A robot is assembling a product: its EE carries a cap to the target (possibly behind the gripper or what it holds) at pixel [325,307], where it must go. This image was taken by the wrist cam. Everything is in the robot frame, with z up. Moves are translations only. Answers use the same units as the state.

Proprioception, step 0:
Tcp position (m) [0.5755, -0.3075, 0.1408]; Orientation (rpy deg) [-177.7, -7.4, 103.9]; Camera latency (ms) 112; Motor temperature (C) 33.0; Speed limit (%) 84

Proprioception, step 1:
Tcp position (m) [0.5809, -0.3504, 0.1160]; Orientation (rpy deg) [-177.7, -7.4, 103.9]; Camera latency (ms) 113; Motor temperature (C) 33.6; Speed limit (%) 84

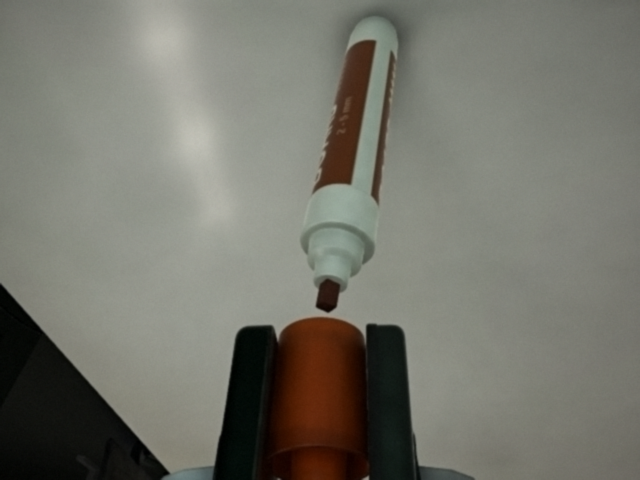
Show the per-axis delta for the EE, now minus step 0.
[0.0054, -0.0429, -0.0248]
